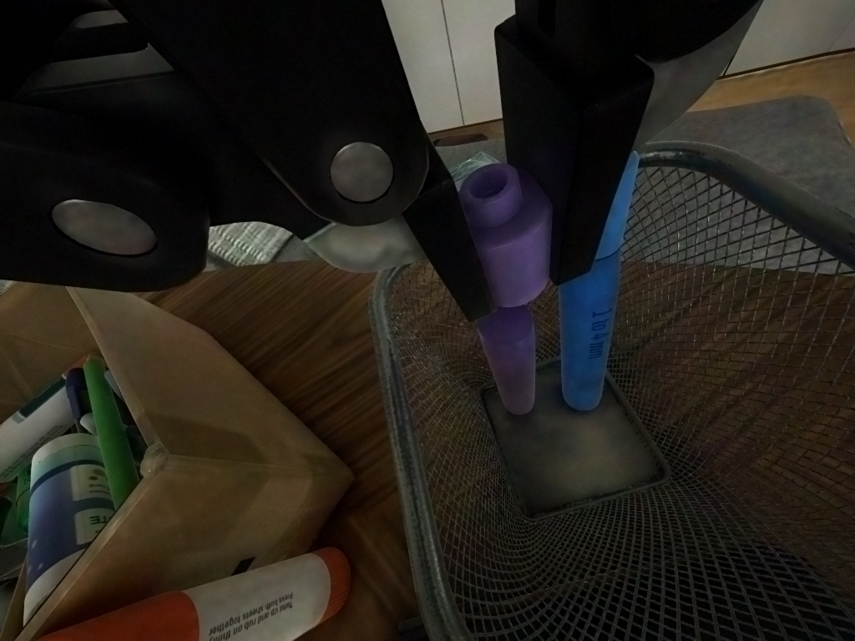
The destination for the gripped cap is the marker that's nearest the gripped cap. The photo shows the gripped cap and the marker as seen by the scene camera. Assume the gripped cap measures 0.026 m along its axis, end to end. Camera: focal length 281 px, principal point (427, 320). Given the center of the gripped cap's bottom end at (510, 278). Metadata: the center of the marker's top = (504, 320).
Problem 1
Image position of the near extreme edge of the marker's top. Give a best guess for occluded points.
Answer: (506, 345)
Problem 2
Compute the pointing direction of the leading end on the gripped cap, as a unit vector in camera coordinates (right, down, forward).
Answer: [0.37, 0.43, 0.82]
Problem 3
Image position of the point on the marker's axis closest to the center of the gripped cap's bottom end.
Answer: (498, 277)
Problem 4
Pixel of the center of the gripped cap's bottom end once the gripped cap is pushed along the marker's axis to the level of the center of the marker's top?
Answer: (514, 321)
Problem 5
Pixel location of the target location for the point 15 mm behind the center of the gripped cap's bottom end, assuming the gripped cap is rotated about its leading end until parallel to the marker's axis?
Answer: (507, 227)
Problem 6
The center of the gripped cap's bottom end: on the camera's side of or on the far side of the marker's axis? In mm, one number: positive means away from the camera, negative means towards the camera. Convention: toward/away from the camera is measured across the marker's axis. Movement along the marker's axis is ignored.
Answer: -1
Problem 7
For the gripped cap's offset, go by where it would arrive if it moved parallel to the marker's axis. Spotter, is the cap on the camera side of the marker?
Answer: Yes
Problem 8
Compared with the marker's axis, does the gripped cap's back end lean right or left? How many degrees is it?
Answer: Left, 5 deg
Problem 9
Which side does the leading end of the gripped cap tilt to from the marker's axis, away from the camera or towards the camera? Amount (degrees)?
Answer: Away, 3 deg
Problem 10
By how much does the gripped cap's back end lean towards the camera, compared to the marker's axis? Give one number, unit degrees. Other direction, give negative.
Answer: +3
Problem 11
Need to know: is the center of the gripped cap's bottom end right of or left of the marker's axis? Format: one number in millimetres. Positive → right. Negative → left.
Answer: +3
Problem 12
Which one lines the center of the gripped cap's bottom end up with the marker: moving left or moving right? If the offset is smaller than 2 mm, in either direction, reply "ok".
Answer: Left
